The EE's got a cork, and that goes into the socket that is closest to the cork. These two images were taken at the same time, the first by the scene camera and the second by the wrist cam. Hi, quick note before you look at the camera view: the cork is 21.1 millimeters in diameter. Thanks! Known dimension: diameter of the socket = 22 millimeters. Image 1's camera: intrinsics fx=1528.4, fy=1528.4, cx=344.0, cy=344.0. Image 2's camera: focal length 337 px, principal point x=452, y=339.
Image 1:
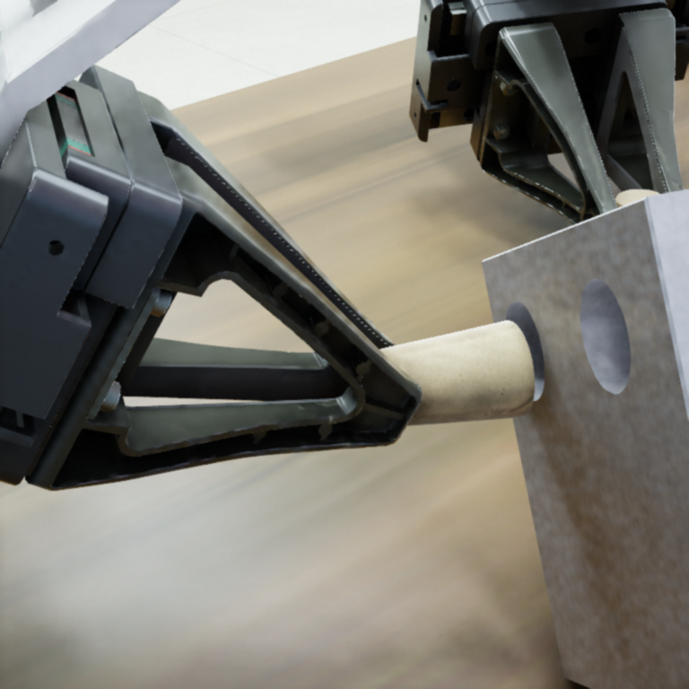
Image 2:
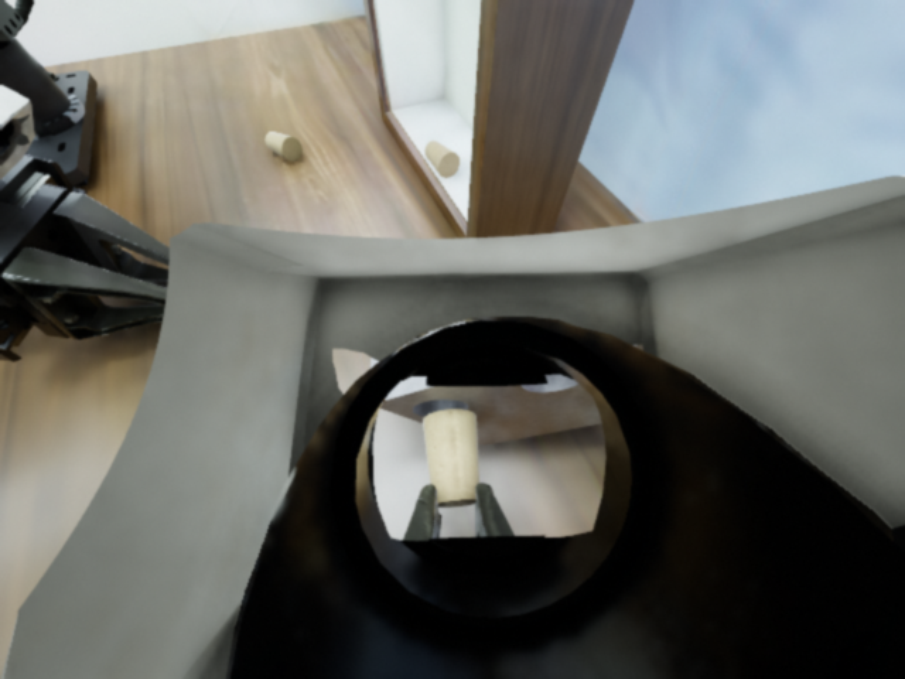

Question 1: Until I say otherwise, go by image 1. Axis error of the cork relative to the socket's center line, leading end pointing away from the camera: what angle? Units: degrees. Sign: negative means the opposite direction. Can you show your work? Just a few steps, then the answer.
If it were straight, the cork would be seen about 71° from end-on
It's seen about 68° from end-on
Its tail end leans 71 - 68 = 3° towards the camera, so its leading end points away from the camera
=> 3
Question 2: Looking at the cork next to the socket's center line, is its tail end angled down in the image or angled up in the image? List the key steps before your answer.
Leading end at x=515, y=368
20 mm back along its center line: x=428, y=381
If it were straight, that would be at x=427, y=386
The difference has a component of 4.2 px up in the image
At about 4.72 px/mm, that's 4.2 / 4.72 = 0.9 mm
Its tail end leans asin(0.9 / 20) = 3° that way, so its leading end points down in the image
=> up
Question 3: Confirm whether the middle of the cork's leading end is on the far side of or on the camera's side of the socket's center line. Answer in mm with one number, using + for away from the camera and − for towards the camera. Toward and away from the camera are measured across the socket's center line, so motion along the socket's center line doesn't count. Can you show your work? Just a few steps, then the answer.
Image 1: leading end at x=515, y=368, socket at x=524, y=351
Image 2: leading end at x=449, y=418, socket at x=440, y=409
Let g be the gap along the axis, d the offset away from image 1's camera, and s the offset downward in image 1
s ≈ 3.3 mm
In image 1 it looks 2.7 mm out along the axis: 0.94 g + 0.34 d = 2.7
In image 2 it looks 3.4 mm across the axis (right is positive): -0.85 d + 0.53 s = 3.4
Solving: g = 3.6 mm, d = -1.9 mm
=> -1.9
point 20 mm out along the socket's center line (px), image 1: x=437, y=368
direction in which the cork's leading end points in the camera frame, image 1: [0.95, -0.14, 0.27]
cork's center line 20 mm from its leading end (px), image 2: x=454, y=472
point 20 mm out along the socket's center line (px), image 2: x=443, y=462
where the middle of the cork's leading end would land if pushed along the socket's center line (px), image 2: x=449, y=410
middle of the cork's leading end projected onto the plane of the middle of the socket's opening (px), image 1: x=530, y=365
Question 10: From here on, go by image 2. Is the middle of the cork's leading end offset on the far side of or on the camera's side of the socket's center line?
far side
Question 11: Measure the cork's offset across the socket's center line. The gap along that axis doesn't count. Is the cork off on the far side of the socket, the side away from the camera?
Yes
